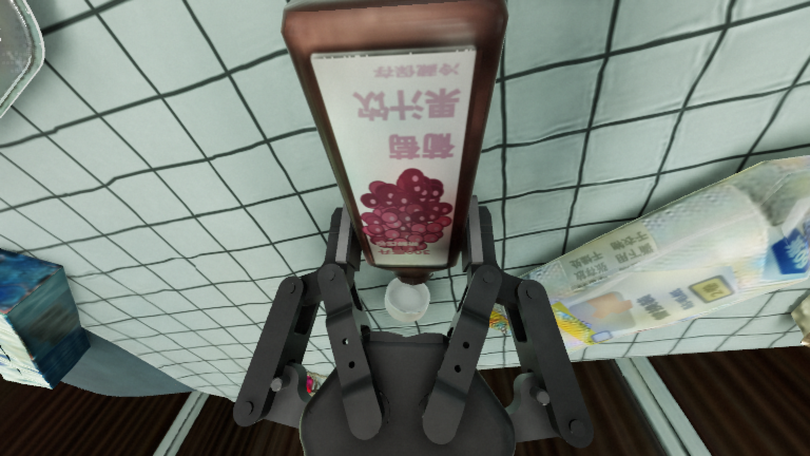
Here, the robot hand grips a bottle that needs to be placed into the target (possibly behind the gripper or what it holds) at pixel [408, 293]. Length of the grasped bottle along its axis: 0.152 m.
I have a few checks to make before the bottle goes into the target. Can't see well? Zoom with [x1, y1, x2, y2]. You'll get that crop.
[290, 120, 540, 370]
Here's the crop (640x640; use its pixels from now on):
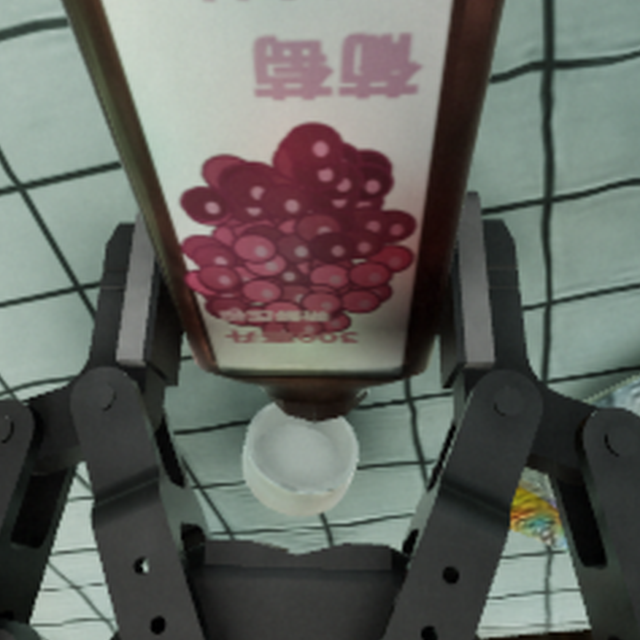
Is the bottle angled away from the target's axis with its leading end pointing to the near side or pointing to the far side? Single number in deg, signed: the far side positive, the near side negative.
16
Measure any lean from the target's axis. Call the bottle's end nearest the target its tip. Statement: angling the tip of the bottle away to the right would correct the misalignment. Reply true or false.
false
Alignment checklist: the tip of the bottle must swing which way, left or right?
left
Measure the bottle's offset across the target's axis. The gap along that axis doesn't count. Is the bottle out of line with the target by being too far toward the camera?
Yes
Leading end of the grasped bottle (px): (317, 370)
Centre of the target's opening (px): (302, 442)
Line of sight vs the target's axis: 37 degrees
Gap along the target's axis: 39.0 mm
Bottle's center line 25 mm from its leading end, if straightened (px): (334, 307)
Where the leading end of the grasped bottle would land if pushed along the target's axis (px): (295, 450)
